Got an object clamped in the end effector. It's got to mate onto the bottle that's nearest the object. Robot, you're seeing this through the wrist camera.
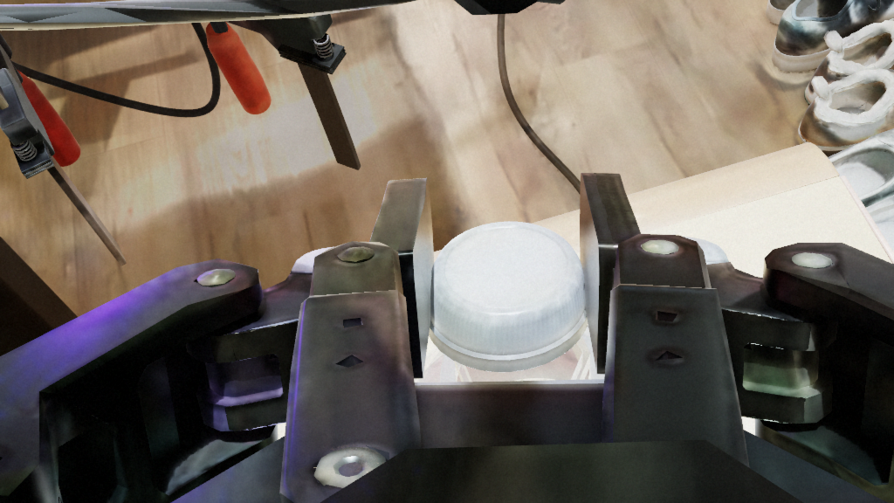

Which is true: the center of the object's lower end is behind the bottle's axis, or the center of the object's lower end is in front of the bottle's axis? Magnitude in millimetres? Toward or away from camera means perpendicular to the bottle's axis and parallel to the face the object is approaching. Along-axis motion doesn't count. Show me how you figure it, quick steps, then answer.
Leading end at (506, 311), bottle at (520, 352)
Gap along the axis ≈ 4.9 mm
Pushed straight on, it lands at (508, 323)
Its miss has a component of 29.7 px away from the viewer
Scale that way ≈ 4.93 px/mm
Offset = 29.7 / 4.93 = 6.0 mm
Answer: 6.0 mm behind

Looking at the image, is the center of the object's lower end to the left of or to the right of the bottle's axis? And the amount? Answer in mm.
1.7 mm left

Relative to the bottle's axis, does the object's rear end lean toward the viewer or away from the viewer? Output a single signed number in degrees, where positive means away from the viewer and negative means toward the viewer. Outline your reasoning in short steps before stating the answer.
Leading end at (506, 311)
10 mm back along its center line: (505, 271)
If it were straight, that would be at (504, 285)
The difference has a component of 15.3 px away from the viewer
At about 5.05 px/mm, that's 15.3 / 5.05 = 3.0 mm
Its rear end leans asin(3.0 / 10) = 17° that way, so its leading end points toward the viewer
Answer: +17

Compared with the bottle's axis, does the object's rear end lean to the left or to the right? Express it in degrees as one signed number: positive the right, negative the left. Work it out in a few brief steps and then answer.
Leading end at (506, 311)
10 mm back along its center line: (505, 271)
If it were straight, that would be at (504, 285)
The difference has a component of 2.8 px to the right
At about 5.78 px/mm, that's 2.8 / 5.78 = 0.5 mm
Its rear end leans asin(0.5 / 10) = 3° that way, so its leading end points to the left
Answer: +3
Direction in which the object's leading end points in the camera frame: [0.07, 0.75, 0.66]
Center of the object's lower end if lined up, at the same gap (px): (519, 341)
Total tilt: 18°
